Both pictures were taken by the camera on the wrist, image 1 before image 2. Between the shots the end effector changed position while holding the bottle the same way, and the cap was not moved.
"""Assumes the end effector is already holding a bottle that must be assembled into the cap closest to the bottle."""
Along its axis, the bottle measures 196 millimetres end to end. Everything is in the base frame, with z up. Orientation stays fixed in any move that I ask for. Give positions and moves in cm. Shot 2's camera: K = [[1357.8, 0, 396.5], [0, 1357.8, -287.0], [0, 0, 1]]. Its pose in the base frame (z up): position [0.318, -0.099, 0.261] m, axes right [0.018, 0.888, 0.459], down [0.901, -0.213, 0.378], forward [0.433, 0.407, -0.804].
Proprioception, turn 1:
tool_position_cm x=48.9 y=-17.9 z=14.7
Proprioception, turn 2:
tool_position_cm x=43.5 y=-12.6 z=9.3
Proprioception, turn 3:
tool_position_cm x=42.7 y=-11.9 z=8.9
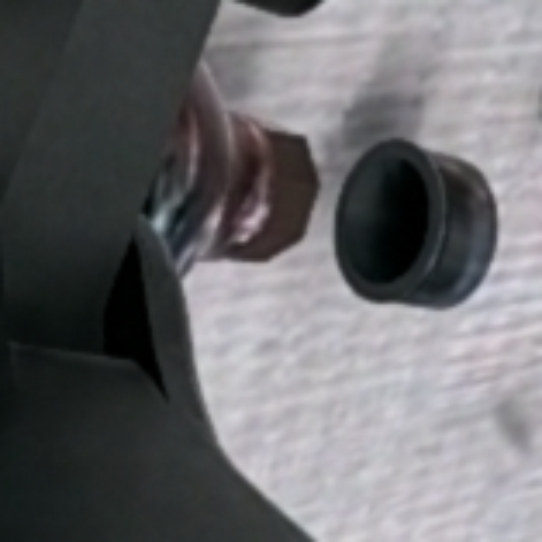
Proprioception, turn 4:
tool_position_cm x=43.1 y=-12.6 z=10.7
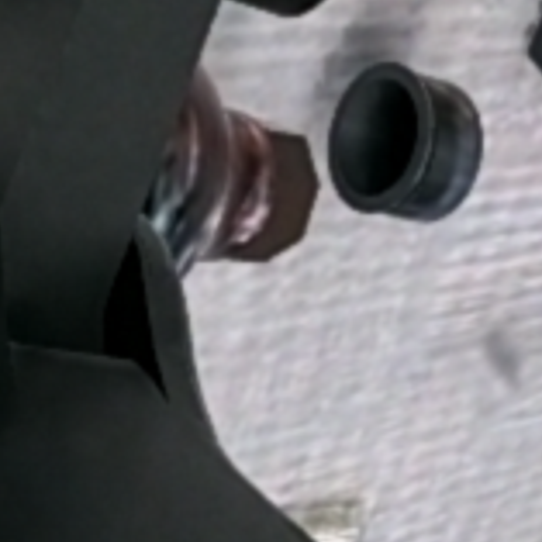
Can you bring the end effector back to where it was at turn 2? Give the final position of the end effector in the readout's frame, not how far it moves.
x=43.5 y=-12.6 z=9.3
